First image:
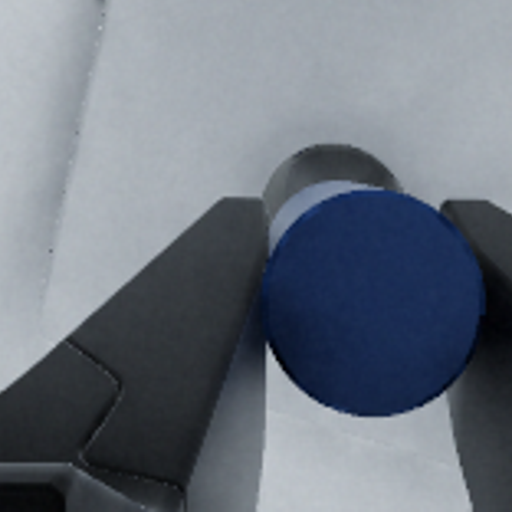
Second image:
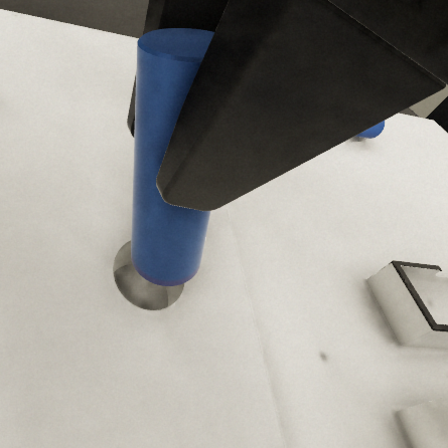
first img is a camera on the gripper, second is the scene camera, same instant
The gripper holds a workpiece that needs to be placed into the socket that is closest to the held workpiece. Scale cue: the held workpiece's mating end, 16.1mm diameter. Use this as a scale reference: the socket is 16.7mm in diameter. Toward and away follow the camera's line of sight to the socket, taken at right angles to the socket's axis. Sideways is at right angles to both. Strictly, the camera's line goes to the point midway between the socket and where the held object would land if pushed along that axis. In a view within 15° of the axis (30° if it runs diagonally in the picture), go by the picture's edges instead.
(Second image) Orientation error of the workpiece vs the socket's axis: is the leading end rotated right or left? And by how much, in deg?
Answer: 14° right
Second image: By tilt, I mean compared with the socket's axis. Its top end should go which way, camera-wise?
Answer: Toward the camera.
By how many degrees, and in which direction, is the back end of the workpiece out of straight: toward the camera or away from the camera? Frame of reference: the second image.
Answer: 3°, away from the camera
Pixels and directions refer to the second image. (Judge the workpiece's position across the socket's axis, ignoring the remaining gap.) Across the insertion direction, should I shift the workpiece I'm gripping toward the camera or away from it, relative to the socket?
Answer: I should shift it toward the camera.
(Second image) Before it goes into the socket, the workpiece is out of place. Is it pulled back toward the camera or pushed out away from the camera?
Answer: Pushed out
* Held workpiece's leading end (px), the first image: (337, 253)
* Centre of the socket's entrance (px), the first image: (332, 218)
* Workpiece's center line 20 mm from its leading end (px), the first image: (348, 268)
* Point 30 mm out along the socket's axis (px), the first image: (279, 278)
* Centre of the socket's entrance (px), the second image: (149, 270)
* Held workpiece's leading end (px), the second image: (165, 255)
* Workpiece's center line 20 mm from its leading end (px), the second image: (172, 188)
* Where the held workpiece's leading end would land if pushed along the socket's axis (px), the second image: (161, 263)
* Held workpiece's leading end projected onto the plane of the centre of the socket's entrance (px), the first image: (343, 246)
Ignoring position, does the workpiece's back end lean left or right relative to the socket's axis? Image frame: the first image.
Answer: Right
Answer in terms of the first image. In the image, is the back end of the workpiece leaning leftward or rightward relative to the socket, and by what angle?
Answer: Rightward, 12°
